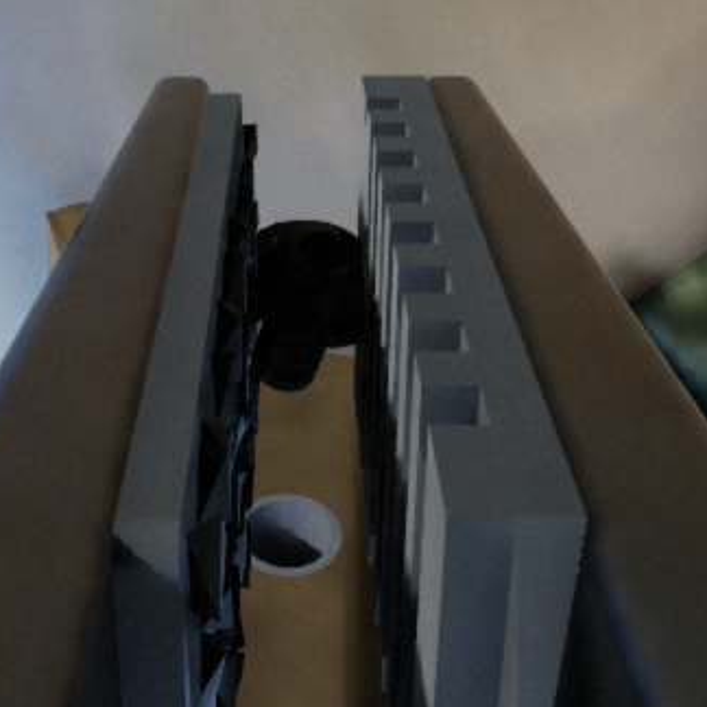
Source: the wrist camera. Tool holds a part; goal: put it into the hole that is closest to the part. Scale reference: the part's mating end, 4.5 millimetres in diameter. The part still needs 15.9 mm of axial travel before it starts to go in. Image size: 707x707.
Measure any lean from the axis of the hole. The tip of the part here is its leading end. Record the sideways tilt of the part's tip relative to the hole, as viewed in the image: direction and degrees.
Left, 12°
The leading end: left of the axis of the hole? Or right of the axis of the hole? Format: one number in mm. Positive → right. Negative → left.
-1.0
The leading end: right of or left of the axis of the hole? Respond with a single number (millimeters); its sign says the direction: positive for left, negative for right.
1.0
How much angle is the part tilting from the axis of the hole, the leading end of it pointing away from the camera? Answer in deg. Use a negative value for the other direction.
16
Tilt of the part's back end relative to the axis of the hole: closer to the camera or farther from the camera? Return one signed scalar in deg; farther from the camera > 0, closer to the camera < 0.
-16
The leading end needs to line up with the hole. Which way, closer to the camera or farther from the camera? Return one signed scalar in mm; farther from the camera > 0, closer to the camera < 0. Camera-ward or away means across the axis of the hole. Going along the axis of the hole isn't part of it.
1.8
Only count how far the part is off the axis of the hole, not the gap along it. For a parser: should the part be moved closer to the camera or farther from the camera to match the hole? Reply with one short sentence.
It should be moved farther from the camera.
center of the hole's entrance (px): (286, 533)
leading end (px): (281, 367)
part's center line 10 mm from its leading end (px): (320, 267)
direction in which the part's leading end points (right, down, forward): [-0.25, 0.78, 0.58]
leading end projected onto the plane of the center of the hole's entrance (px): (272, 550)
